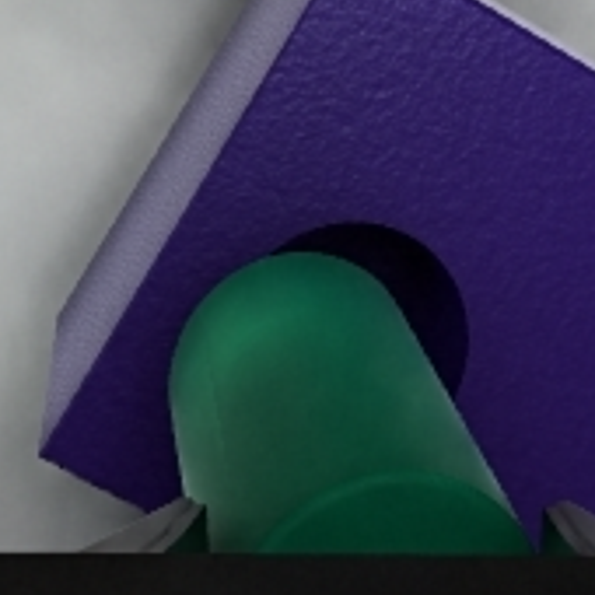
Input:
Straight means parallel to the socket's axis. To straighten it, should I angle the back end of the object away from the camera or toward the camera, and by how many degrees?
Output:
Toward the camera, 2 degrees
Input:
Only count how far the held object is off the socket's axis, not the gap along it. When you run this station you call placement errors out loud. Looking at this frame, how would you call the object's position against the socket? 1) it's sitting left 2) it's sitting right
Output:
1
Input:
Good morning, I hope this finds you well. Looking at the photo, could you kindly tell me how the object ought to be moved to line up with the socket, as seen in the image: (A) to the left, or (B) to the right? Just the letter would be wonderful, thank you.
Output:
B
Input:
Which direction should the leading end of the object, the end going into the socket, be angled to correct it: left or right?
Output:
right
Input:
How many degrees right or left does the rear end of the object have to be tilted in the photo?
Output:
2° left.
